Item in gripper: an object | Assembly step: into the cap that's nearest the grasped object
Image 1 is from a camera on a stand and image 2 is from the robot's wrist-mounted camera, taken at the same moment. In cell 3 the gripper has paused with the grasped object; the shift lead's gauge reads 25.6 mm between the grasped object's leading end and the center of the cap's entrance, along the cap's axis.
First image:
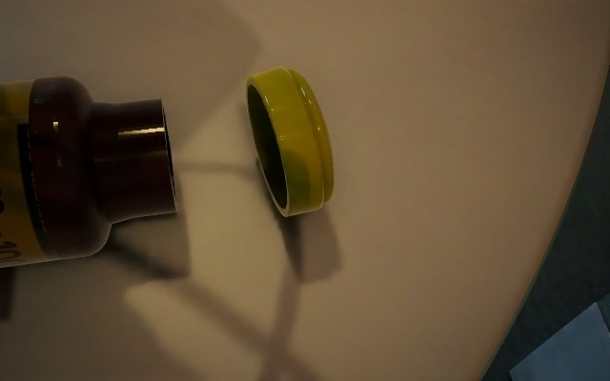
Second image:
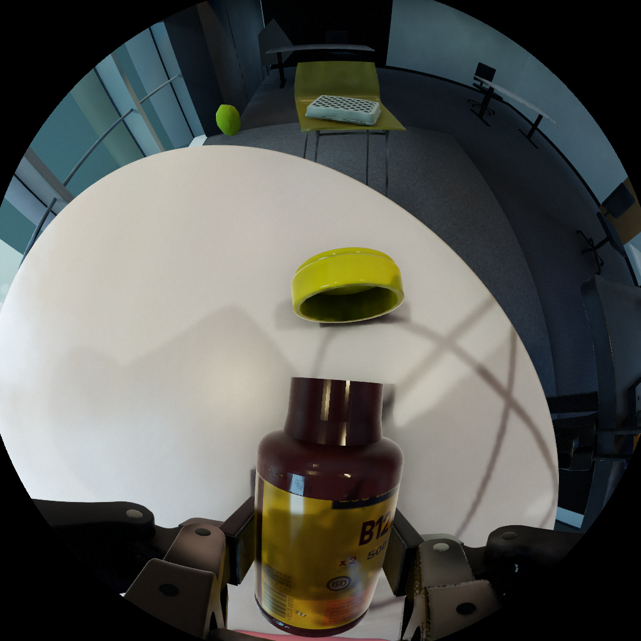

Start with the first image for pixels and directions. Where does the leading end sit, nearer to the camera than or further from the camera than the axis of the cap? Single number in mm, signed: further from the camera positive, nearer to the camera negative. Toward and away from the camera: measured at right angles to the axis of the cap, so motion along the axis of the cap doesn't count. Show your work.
The first image: leading end at [169, 155], cap at [266, 147]
The second image: leading end at [337, 381], cap at [349, 307]
Let g be the gap along the axis, d the offset away from the first image's camera, and s the offset downward in the first image
s ≈ -4.8 mm
In the first image it looks 26.0 mm out along the axis: 0.99 g + 0.16 d = 26.0
In the second image it looks -6.8 mm across the axis (right is positive): -0.61 d + 0.79 s = -6.8
Solving: g = 25.5 mm, d = 4.9 mm
=> 4.9

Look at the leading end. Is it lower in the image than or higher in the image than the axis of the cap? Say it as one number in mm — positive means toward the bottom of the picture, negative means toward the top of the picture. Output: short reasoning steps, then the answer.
Leading end at [169, 155], cap at [266, 147]
Gap along the axis ≈ 25.6 mm
Pushed straight in, it lands at [259, 131]
Its miss has a component of 17.3 px toward the top of the picture
Scale that way ≈ 3.62 px/mm
Offset = 17.3 / 3.62 = 4.8 mm
=> -4.8

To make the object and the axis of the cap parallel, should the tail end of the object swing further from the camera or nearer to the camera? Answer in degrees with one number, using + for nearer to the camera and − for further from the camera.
4

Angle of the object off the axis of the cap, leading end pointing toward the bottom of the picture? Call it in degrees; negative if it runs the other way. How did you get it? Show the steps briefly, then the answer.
Leading end at [169, 155]
30 mm back along its center line: [56, 168]
If it were straight, that would be at [58, 184]
The difference has a component of 16.0 px toward the top of the picture
At about 3.77 px/mm, that's 16.0 / 3.77 = 4.2 mm
Its tail end leans asin(4.2 / 30) = 8° that way, so its leading end points toward the bottom of the picture
=> 8
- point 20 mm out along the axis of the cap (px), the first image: [195, 166]
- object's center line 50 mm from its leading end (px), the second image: [323, 514]
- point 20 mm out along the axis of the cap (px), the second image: [355, 363]
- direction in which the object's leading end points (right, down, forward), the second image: [0.09, -0.95, 0.29]
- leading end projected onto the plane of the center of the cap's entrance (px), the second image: [330, 310]
